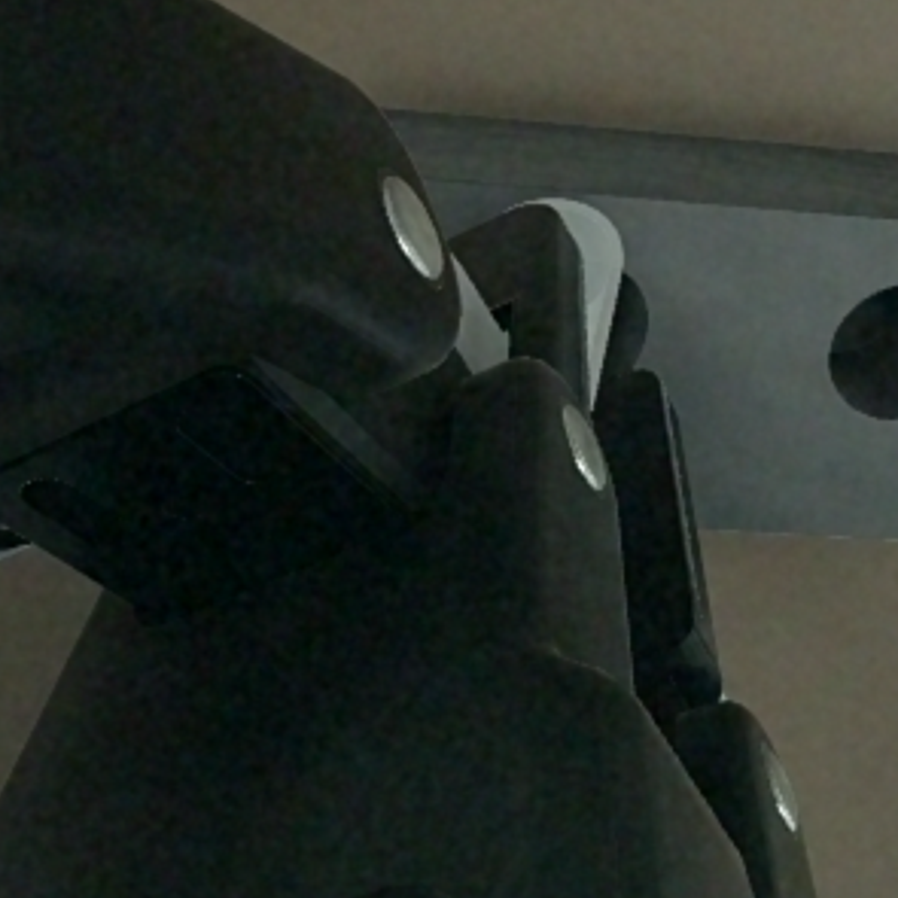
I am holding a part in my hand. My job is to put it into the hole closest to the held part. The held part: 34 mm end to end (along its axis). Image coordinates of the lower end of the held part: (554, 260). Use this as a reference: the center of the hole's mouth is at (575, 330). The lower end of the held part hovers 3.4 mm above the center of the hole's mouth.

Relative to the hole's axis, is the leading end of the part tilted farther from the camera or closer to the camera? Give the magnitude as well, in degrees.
Closer, 6°

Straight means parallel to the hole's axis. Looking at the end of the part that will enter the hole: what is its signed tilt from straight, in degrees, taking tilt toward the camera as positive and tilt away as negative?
6°

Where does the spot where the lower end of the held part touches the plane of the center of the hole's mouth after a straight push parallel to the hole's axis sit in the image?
(551, 250)

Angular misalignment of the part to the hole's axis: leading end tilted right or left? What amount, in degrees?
Right, 15°

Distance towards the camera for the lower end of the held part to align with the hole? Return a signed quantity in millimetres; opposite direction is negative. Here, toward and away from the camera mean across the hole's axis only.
-10.4

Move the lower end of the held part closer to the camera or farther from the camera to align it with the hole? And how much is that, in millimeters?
Farther, 10.4 mm

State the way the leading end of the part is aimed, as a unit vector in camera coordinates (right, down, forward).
[0.16, -0.48, 0.86]

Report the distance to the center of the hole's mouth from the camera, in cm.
13.0 cm

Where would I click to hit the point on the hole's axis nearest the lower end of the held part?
(578, 341)
